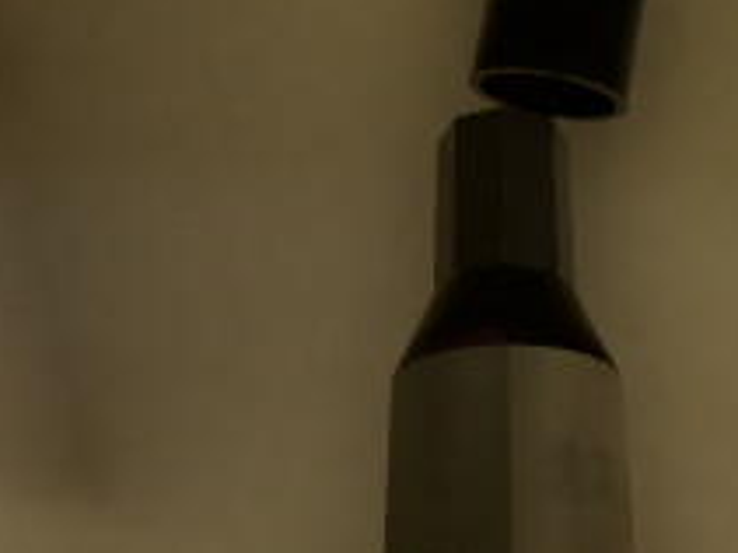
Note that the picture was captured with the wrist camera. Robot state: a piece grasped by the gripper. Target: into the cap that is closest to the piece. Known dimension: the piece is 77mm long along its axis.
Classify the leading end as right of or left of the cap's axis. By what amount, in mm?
4.6 mm left
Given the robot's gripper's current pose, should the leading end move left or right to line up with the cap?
Right
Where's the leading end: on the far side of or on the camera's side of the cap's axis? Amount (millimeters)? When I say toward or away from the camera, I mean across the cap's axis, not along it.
1.7 mm to the camera's side
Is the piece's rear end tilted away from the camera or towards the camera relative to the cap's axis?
Towards
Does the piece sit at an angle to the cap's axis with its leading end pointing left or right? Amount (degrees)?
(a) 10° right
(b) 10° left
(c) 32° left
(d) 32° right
b
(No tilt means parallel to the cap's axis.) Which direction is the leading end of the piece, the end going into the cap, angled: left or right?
left
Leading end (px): (502, 142)
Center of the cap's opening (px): (547, 96)
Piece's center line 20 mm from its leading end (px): (504, 287)
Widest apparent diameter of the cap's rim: 138 px
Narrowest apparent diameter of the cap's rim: 39 px
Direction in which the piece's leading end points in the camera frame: [0.00, -0.86, 0.51]
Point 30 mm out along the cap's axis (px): (505, 326)
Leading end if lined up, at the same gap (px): (537, 152)
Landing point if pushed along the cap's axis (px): (513, 86)
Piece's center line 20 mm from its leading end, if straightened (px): (472, 298)
